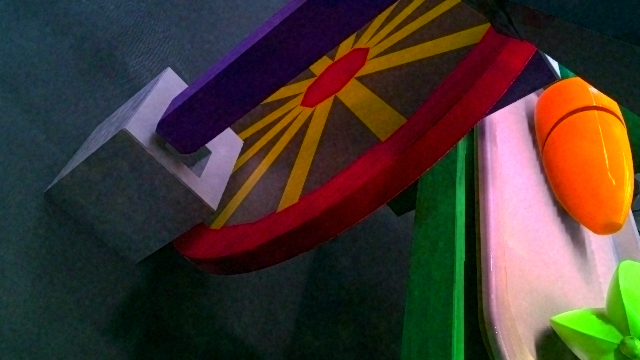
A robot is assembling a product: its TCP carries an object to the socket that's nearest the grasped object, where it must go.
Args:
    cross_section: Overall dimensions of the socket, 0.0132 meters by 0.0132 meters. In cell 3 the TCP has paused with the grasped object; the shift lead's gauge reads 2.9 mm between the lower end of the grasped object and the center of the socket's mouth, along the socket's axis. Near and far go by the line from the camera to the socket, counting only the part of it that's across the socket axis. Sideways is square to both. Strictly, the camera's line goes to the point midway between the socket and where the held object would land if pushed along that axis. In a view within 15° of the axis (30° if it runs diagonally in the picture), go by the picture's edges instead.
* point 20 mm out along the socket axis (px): (239, 112)
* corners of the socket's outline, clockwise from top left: (179, 120), (212, 152), (199, 178), (164, 145)
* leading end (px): (173, 133)
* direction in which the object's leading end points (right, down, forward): [-0.75, 0.46, 0.48]
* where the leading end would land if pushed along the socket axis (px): (166, 139)

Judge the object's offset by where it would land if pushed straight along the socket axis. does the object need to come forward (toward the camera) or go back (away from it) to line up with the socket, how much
back, 5.6 mm

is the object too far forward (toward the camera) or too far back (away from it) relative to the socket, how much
too far forward, 5.6 mm

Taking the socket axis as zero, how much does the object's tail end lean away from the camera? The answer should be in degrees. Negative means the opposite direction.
-2
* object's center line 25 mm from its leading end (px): (236, 83)
